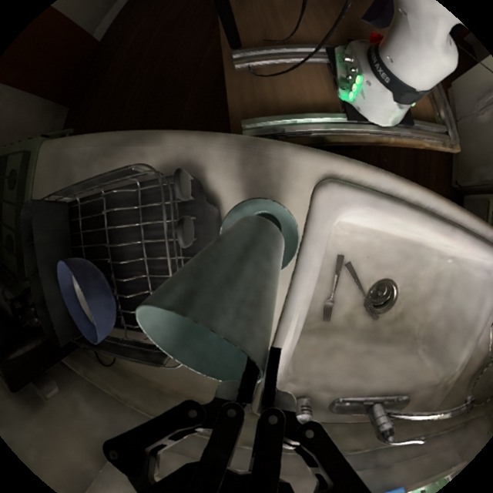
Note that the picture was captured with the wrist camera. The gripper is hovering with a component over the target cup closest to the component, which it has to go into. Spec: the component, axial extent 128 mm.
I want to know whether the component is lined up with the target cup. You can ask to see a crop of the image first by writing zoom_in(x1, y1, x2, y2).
zoom_in(130, 110, 430, 410)
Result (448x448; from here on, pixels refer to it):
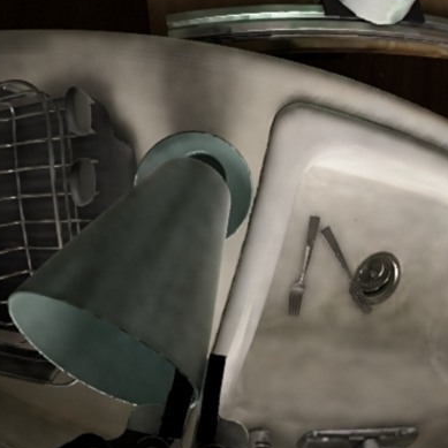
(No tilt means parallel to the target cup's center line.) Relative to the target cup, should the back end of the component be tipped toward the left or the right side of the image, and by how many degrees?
Toward the right side, 13 degrees
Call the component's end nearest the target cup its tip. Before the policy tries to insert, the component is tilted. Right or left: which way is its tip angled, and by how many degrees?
Right, 13 degrees
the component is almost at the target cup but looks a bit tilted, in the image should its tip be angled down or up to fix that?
its tip should be angled down.
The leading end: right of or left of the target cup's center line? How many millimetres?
1 mm left
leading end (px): (189, 193)
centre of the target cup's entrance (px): (192, 191)
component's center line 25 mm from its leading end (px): (176, 215)
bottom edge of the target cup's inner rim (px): (192, 248)
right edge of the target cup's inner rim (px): (251, 192)
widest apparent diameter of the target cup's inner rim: 116 px
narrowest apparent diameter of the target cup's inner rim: 114 px
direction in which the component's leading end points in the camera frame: [0.34, -0.56, 0.75]
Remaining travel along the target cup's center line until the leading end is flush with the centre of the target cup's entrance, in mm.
Can't tell exactly from nearly end-on: roughly 6 to 30 mm. A look from the side would help.
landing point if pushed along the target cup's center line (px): (191, 190)
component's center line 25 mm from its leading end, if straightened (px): (185, 198)
